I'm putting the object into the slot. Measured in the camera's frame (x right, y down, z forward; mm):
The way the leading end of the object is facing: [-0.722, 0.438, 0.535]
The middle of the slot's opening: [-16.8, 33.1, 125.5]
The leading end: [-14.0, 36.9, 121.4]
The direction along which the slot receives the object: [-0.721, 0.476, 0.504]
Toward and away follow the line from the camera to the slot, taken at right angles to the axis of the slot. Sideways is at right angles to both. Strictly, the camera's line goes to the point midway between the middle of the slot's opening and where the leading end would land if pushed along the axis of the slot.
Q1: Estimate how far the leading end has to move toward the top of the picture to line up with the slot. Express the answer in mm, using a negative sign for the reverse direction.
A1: 5.4

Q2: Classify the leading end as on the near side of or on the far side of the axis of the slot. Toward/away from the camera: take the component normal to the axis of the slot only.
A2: near side

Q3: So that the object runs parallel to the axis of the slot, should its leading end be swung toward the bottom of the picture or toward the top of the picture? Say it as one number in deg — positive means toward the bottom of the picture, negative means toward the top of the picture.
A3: 2
